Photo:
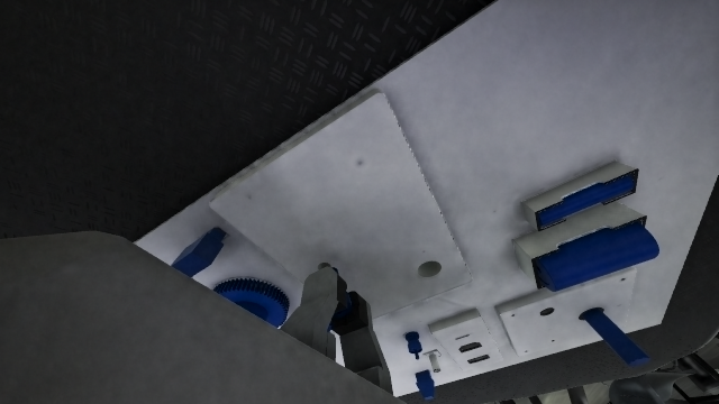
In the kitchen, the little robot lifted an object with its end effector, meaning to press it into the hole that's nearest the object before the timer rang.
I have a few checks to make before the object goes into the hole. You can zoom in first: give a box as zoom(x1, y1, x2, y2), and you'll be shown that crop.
zoom(260, 220, 380, 340)
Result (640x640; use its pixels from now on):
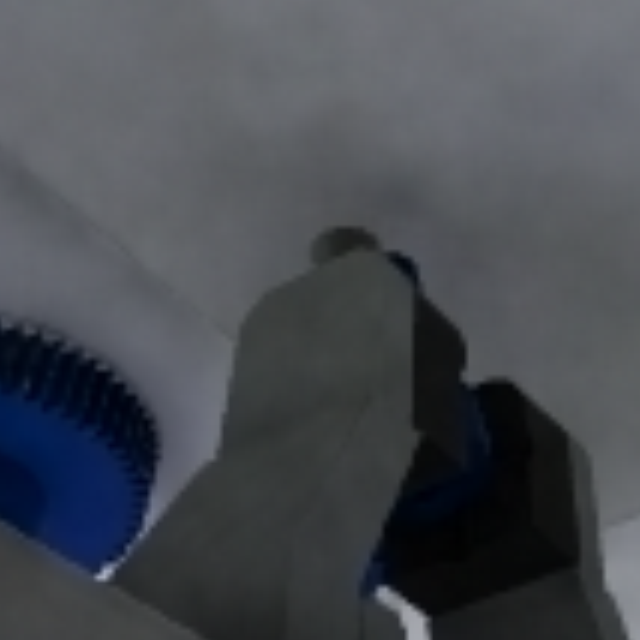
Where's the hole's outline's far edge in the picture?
(344, 277)
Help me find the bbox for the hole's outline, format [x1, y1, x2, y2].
[309, 228, 382, 277]
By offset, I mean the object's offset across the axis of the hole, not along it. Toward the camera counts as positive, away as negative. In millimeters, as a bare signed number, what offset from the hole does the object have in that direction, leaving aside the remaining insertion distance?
3.4
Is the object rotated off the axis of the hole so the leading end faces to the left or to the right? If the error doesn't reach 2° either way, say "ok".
Left
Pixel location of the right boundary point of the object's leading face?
(417, 275)
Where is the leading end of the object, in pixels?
(383, 279)
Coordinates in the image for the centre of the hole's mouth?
(346, 253)
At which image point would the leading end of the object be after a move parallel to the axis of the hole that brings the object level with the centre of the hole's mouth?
(386, 236)
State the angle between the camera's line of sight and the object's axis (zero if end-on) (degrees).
44.0
